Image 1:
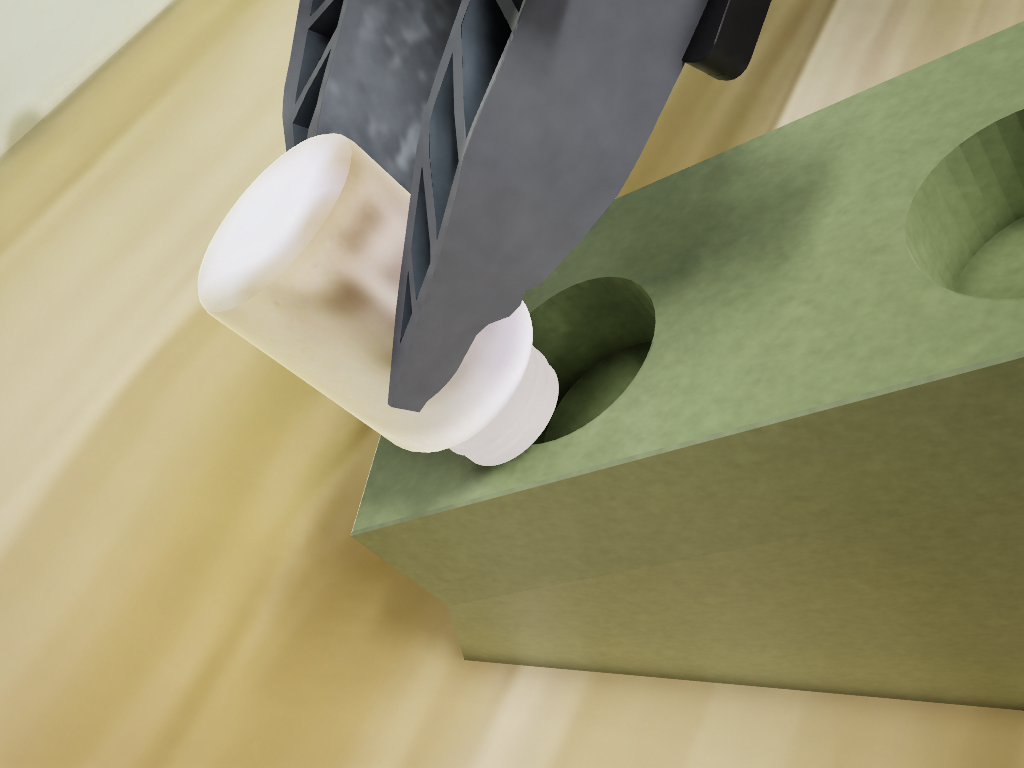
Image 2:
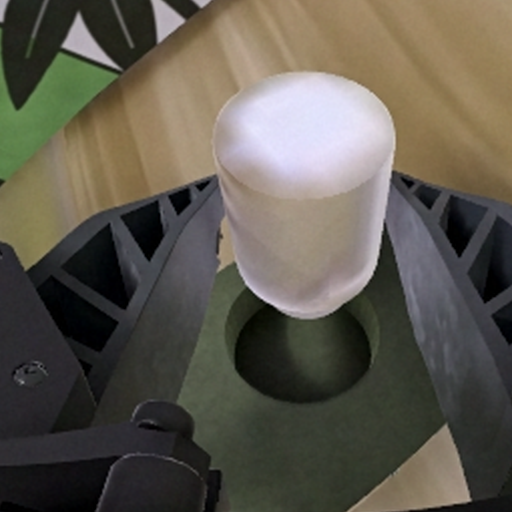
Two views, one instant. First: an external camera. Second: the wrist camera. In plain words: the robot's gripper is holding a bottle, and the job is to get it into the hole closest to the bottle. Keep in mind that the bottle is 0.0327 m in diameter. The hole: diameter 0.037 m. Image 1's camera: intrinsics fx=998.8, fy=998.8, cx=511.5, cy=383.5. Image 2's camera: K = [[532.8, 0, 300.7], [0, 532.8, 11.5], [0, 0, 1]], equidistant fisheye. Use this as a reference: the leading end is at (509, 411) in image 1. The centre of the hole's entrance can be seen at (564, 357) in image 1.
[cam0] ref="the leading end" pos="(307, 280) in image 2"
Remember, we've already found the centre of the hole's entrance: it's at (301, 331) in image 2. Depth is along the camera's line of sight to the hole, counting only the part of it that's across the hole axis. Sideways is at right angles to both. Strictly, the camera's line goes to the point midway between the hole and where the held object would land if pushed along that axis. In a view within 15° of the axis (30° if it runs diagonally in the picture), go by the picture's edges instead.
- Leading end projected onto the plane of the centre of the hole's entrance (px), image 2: (307, 282)

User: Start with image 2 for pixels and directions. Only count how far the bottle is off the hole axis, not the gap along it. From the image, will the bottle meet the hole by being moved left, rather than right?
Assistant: Yes

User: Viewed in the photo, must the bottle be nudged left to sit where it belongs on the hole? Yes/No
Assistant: Yes

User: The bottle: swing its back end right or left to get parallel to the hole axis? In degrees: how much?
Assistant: Right, 1°
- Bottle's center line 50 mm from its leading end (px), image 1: (298, 241)

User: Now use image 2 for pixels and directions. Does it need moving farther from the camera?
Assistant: No.

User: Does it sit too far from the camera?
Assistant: Yes.
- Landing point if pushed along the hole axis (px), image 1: (511, 414)
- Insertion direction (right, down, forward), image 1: [0.59, 0.57, 0.57]

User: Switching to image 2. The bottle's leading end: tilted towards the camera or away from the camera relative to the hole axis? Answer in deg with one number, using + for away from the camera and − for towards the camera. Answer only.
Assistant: -4

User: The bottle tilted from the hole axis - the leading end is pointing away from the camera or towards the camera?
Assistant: Towards
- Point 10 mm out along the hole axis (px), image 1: (532, 323)
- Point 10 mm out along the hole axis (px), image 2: (301, 317)
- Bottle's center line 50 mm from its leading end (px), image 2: (304, 148)
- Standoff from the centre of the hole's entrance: 1 mm

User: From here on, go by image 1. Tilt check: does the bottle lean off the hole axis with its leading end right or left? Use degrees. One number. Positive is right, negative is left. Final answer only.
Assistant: 4

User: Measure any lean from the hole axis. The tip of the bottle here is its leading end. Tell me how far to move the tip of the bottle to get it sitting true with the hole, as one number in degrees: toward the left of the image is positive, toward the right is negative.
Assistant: 4°

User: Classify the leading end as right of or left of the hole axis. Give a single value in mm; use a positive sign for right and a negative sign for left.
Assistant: -14

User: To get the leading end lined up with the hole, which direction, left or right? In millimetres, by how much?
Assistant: Right, 14 mm
